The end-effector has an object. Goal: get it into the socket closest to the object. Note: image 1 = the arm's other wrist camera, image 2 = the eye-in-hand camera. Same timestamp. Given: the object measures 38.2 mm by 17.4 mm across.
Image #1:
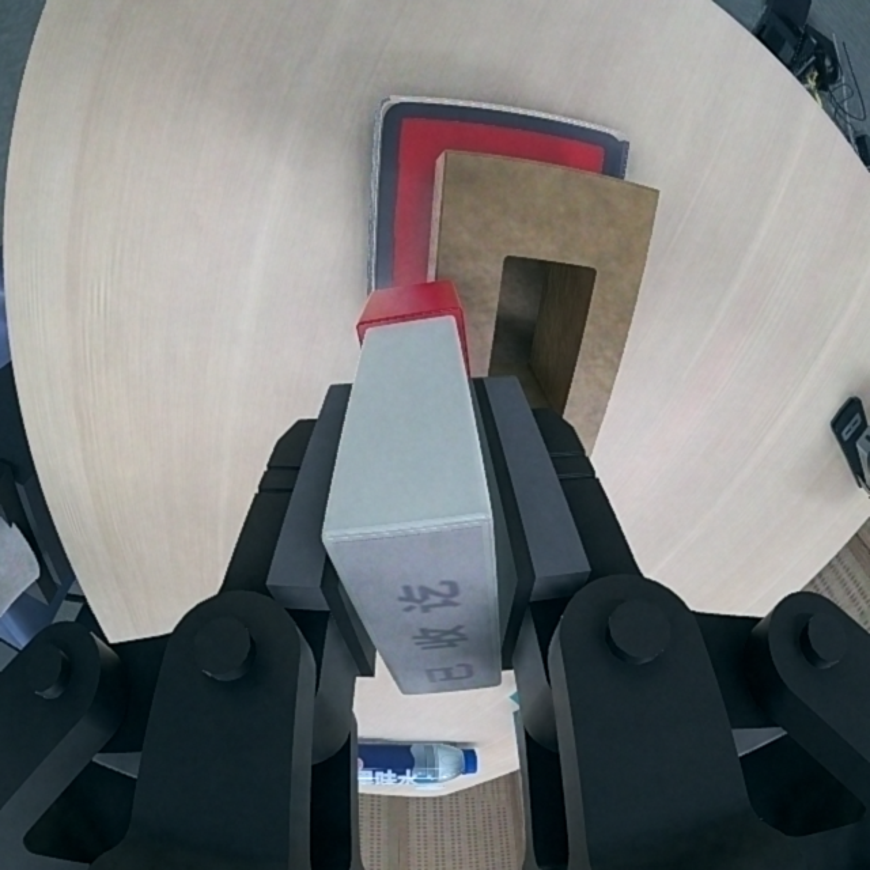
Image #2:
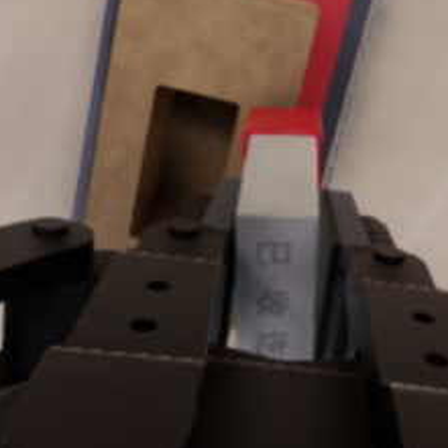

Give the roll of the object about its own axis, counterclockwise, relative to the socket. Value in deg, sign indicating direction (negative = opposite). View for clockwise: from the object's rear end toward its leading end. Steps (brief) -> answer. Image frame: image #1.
Across its leading end, its midline runs from [386, 372] to [463, 361]
Matched to the socket, that would run from [385, 365] to [463, 369]
So it's rolled about 12° counterclockwise
So: 12
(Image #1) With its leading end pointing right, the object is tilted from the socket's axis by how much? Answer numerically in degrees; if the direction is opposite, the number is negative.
-1
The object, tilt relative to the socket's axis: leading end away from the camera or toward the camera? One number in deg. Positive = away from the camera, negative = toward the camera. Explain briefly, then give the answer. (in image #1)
If it were straight, the object would be seen about 25° from end-on
It's seen about 24° from end-on
Its rear end leans 25 - 24 = 1° toward the camera, so its leading end points away from the camera
So: 1
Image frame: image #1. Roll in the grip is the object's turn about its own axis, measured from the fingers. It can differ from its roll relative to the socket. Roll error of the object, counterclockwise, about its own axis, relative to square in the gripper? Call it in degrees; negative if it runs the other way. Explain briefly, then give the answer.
Across its leading end, its midline runs from [386, 372] to [463, 361]
Square in the fingers, that would run from [385, 369] to [463, 365]
So it's rolled about 6° counterclockwise
So: 6
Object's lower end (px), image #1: [424, 367]
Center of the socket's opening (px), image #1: [536, 349]
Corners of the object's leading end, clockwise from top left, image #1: [369, 291], [452, 278], [471, 432], [401, 442]
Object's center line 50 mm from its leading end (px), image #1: [430, 532]
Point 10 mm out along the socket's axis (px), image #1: [548, 367]
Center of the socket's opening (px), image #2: [182, 172]
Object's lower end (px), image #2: [283, 180]
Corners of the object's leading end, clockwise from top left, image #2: [249, 106], [320, 108], [314, 249], [249, 247]
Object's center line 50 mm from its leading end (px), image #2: [277, 266]
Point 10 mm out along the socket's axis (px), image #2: [176, 183]
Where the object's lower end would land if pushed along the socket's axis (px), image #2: [283, 177]
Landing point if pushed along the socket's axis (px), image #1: [424, 361]
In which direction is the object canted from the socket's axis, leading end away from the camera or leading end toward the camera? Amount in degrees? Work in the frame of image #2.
Toward, 1°
